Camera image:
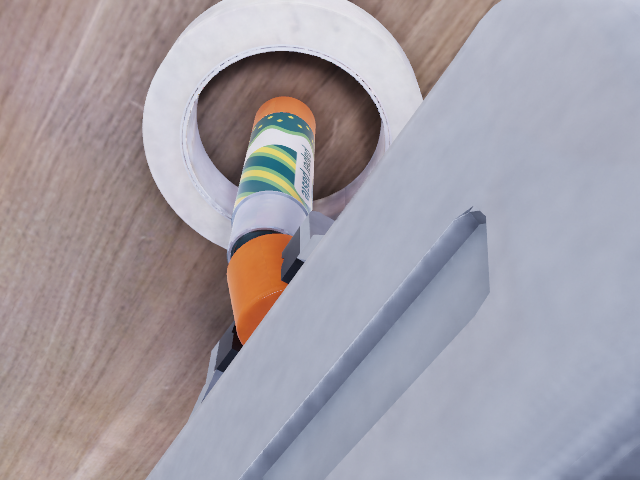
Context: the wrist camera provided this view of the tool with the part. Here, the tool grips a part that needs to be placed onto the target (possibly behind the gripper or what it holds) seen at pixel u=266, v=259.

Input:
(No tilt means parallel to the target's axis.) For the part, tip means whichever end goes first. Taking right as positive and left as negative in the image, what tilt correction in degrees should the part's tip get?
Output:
14°
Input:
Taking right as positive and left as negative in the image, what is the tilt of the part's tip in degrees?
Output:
-14°
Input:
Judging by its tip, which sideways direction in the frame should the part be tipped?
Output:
Right
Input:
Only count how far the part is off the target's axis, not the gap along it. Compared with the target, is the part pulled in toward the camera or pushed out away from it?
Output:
Pulled in
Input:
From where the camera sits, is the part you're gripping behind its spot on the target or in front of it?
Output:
In front
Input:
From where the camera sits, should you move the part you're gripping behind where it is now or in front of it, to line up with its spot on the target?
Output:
Behind
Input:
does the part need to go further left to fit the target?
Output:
yes
